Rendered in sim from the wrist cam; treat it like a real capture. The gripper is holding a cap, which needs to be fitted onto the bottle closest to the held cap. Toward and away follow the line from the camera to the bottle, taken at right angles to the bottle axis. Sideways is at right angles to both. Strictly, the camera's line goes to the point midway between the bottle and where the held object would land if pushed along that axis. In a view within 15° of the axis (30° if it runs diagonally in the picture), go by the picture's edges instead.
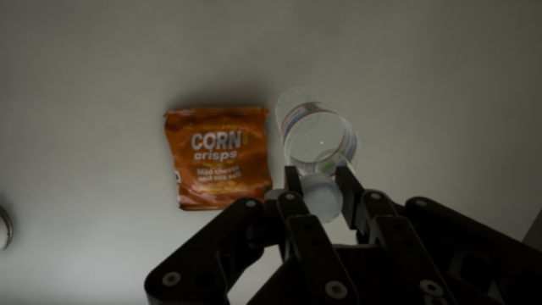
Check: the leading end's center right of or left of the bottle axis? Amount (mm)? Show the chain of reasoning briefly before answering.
Leading end at x=315, y=193, bottle at x=332, y=168
Gap along the axis ≈ 34.7 mm
Pushed straight on, it lands at x=305, y=169
Its miss has a component of 24.3 px left
Scale that way ≈ 1.37 px/mm
Offset = 24.3 / 1.37 = 17.7 mm
Final answer: left, 17.7 mm
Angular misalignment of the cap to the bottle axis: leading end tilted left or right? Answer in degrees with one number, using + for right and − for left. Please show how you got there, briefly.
Leading end at x=315, y=193
10 mm back along its center line: x=318, y=201
If it were straight, that would be at x=318, y=202
The difference has a component of 0.7 px right
At about 1.71 px/mm, that's 0.7 / 1.71 = 0.4 mm
Its back end leans asin(0.4 / 10) = 2° that way, so its leading end points left
Final answer: -2
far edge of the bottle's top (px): x=339, y=183
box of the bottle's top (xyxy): [312, 149, 352, 185]
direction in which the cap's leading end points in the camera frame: [-0.05, -0.29, 0.95]
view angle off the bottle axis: 30°
